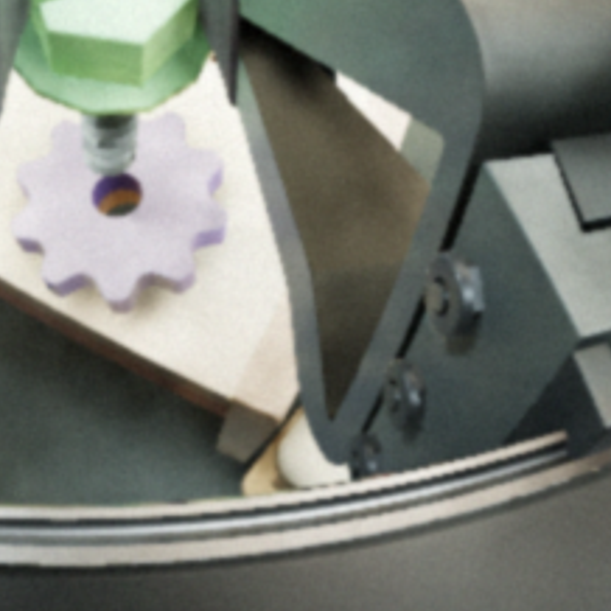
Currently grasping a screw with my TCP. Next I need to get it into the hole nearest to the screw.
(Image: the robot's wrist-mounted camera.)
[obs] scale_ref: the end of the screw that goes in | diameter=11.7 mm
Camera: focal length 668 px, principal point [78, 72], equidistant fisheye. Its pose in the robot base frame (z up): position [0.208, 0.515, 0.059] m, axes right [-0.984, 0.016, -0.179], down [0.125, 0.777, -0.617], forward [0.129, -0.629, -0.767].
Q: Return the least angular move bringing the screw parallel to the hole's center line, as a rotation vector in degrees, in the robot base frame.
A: [4, 8, 0]
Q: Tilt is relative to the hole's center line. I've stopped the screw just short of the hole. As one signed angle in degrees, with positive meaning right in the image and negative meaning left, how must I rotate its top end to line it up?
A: -7°
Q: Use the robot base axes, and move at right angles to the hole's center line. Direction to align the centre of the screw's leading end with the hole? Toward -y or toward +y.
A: +y
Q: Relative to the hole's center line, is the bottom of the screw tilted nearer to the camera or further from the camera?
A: further
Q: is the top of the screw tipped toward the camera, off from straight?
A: yes
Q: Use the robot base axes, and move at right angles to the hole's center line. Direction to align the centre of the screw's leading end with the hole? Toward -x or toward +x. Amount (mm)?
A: -x, 0.4 mm
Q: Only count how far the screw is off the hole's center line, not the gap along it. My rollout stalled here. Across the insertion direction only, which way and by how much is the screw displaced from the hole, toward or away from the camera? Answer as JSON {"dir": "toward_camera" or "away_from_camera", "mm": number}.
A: {"dir": "away_from_camera", "mm": 3.3}
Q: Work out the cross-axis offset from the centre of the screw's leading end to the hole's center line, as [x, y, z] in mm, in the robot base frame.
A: [-0.4, 3.3, 0.0]
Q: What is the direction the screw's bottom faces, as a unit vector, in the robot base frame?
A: [0.14, -0.06, -0.99]
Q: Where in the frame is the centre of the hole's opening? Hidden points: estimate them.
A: [116, 194]
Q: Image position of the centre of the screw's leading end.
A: [107, 156]
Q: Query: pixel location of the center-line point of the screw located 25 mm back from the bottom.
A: [107, 95]
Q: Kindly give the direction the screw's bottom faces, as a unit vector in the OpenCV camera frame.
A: [0.04, 0.58, 0.82]
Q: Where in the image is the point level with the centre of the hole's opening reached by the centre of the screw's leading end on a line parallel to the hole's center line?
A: [114, 182]
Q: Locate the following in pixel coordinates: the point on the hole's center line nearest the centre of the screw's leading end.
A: [109, 169]
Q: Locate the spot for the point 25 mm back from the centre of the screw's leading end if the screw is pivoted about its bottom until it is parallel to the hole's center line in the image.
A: [88, 89]
